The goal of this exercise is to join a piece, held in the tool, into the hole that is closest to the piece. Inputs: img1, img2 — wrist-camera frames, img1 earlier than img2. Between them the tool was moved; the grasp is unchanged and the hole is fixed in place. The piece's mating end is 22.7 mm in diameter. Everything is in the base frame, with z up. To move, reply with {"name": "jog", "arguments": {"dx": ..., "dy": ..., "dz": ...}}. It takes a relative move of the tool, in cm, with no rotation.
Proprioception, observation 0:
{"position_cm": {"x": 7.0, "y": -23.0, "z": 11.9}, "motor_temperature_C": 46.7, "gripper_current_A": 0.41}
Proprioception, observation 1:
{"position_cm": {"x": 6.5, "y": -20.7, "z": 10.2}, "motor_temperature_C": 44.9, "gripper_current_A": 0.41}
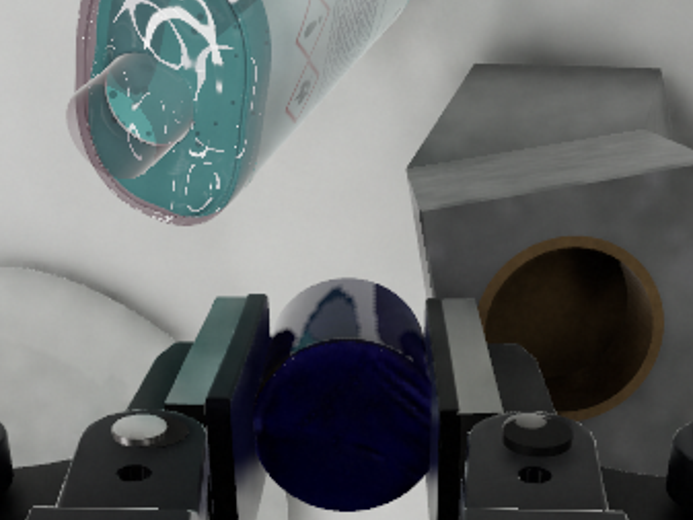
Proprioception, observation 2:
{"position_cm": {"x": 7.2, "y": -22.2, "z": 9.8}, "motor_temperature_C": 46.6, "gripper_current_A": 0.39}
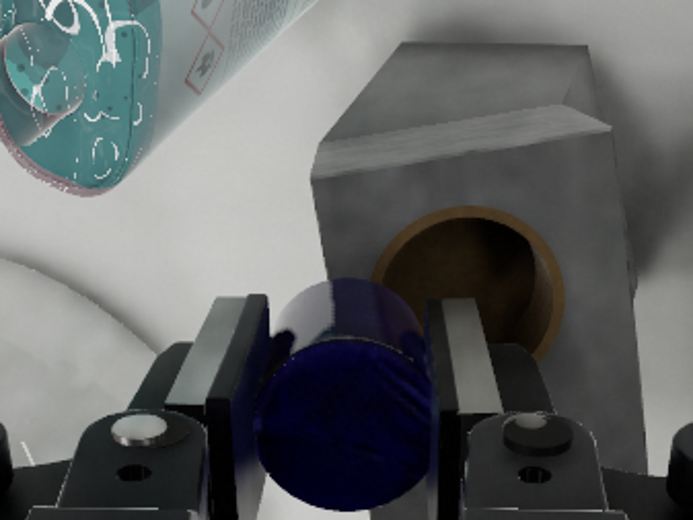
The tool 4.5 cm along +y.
{"name": "jog", "arguments": {"dx": 0.0, "dy": 4.5, "dz": 0.0}}
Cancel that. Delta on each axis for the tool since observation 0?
{"x": 0.2, "y": 0.8, "z": -2.1}
